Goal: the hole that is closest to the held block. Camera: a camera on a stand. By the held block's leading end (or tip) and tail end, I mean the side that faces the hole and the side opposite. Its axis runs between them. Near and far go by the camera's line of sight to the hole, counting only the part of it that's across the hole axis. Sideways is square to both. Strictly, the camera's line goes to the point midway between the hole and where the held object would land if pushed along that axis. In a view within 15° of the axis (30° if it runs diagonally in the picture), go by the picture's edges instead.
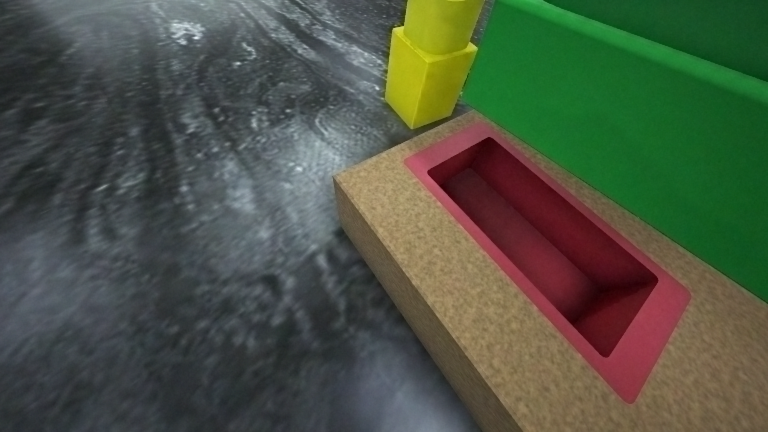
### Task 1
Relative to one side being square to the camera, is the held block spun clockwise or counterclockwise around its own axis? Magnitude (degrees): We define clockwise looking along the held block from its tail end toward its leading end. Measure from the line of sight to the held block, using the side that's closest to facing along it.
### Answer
2° counterclockwise
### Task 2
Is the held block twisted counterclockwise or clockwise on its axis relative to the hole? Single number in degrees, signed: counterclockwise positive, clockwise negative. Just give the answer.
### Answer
1
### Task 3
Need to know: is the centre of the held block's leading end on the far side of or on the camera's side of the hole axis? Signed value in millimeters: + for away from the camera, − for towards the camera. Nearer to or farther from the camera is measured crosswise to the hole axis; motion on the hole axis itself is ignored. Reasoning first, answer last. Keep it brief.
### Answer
Leading end at [626, 152], hole at [534, 221]
Gap along the axis ≈ 27.9 mm
Pushed straight in, it lands at [533, 217]
Its miss has a component of 2.4 px away from the camera
Scale that way ≈ 2.47 px/mm
Offset = 2.4 / 2.47 = 1.0 mm
=> 1.0
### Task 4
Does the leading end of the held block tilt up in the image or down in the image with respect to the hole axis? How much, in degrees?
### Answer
5° down
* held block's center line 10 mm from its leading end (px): [684, 105]
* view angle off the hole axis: 47°
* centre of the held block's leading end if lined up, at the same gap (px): [629, 157]
